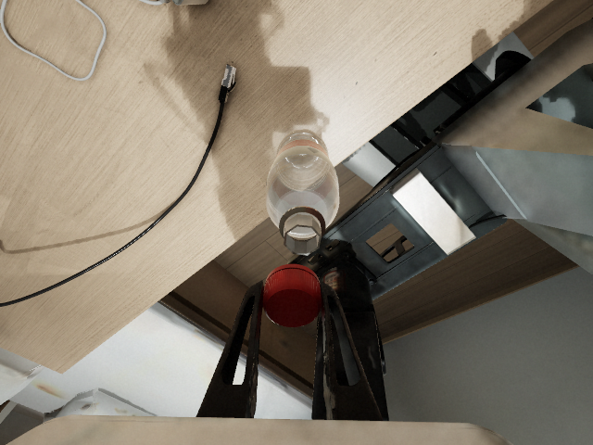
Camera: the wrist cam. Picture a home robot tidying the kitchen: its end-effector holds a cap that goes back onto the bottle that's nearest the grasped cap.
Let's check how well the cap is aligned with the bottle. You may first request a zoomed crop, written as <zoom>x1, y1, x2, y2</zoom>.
<zoom>240, 220, 370, 350</zoom>
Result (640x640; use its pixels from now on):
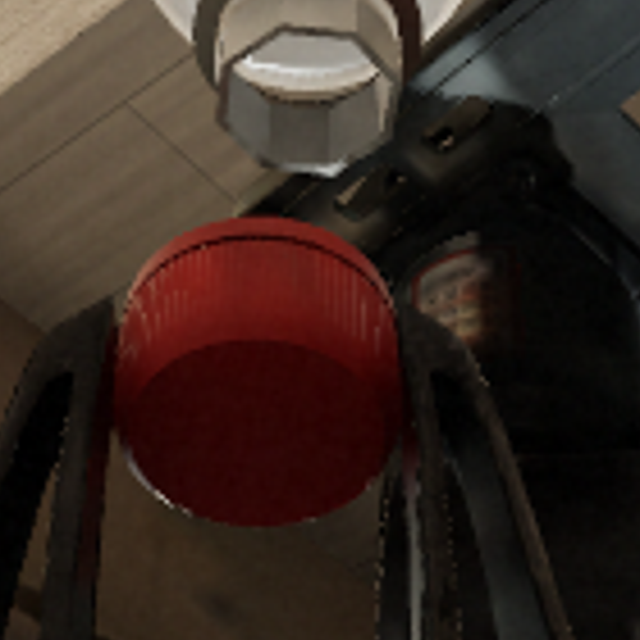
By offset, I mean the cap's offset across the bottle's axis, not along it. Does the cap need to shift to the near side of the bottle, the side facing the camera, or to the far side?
near
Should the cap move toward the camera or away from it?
toward
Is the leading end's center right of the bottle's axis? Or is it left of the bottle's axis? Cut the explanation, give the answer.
Left
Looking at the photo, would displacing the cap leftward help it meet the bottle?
No
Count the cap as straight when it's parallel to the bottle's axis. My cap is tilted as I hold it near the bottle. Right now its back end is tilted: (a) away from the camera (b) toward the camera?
b
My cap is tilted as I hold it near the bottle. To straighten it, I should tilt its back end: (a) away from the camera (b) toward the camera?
a
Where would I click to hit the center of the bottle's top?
(307, 102)
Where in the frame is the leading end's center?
(259, 325)
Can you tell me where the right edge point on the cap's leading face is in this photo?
(395, 328)
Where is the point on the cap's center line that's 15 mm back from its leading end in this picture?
(256, 422)
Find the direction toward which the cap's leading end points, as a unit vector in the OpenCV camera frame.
[0.01, -0.45, 0.89]
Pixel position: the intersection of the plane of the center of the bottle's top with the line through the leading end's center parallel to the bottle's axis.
(268, 146)
